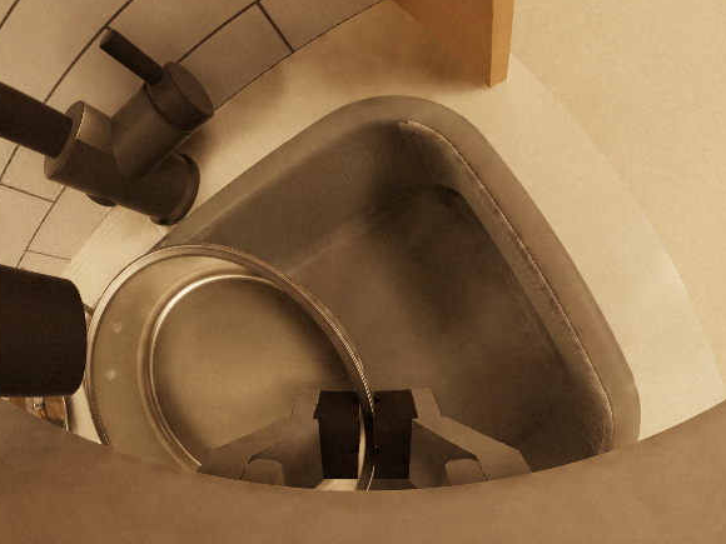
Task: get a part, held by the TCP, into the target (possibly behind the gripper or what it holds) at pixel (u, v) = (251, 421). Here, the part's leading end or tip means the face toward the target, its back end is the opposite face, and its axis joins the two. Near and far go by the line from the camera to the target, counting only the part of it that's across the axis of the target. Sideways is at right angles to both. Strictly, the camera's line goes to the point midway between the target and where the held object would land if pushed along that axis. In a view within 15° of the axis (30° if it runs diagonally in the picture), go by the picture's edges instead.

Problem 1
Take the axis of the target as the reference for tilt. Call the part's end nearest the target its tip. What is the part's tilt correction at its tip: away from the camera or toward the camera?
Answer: The tip needs 7.1° toward the camera.

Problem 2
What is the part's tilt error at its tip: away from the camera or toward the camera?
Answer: The tip is off by 7.1° away from the camera.

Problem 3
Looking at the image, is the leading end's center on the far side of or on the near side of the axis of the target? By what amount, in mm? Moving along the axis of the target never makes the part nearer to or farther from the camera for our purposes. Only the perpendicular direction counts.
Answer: 8 mm to the near side

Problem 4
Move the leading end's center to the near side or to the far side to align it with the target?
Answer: Far side

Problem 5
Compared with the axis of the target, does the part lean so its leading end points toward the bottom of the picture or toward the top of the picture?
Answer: Up

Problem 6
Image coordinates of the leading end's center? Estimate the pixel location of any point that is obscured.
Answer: (241, 393)

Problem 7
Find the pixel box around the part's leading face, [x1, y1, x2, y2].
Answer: [148, 271, 364, 495]

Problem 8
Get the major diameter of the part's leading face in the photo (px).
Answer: 239

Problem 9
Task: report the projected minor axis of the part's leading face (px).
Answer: 200

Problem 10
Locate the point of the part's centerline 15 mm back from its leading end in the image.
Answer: (221, 406)

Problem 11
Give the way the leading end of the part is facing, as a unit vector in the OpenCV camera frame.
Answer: [0.10, 0.11, 0.99]

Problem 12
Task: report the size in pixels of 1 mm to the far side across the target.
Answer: 2.0

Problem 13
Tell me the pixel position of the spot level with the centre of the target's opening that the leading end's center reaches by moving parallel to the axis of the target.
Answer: (254, 389)

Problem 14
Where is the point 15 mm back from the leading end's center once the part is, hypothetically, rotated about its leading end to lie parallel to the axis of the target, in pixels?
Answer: (213, 401)
